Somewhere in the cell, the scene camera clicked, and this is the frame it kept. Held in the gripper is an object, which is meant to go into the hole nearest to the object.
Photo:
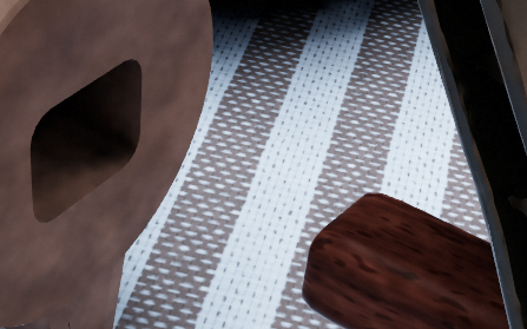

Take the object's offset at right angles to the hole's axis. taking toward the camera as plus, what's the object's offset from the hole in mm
-1.6 mm
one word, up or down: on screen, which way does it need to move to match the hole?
down
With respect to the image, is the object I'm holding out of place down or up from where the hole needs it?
up
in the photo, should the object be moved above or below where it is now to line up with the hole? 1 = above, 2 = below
2
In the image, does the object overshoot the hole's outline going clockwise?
Yes.
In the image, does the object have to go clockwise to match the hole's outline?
No.
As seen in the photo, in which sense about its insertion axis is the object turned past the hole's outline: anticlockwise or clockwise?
clockwise
